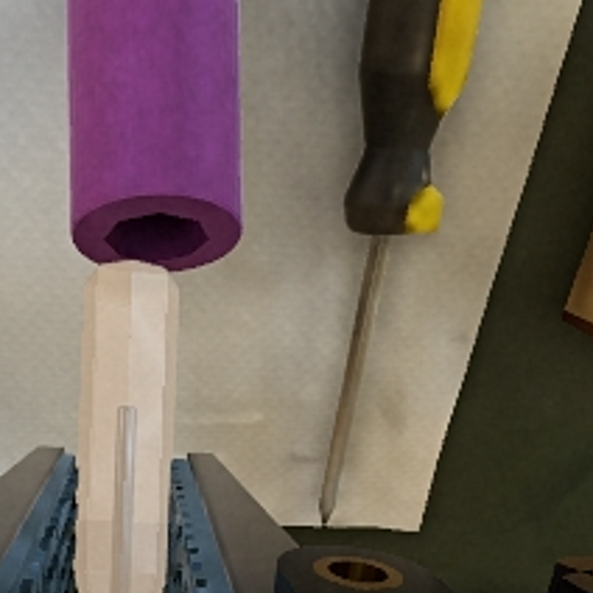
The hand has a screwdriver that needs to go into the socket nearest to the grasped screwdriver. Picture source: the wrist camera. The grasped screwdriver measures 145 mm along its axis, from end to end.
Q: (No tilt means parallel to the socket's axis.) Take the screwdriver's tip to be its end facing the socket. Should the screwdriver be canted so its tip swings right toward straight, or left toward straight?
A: Left
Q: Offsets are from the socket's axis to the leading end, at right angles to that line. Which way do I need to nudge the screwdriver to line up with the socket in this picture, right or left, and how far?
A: Right, 4.2 mm
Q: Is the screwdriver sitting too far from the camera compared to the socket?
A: No
